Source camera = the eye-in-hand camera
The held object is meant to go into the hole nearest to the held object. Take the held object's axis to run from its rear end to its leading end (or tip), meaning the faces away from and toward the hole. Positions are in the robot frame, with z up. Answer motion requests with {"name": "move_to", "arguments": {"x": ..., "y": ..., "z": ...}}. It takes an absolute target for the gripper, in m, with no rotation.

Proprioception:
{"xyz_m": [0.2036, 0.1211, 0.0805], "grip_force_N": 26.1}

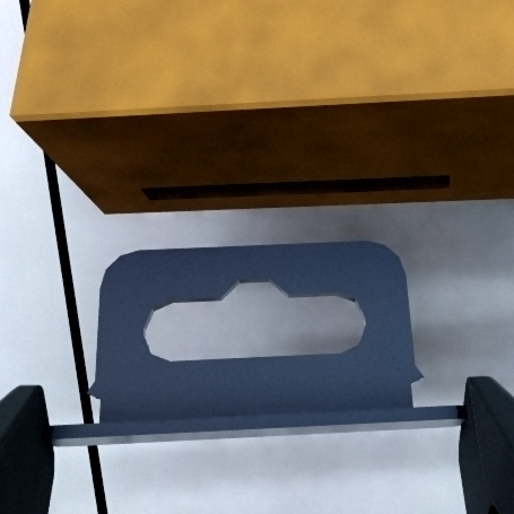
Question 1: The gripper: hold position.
{"name": "move_to", "arguments": {"x": 0.2036, "y": 0.1211, "z": 0.0805}}

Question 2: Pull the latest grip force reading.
26.1 N
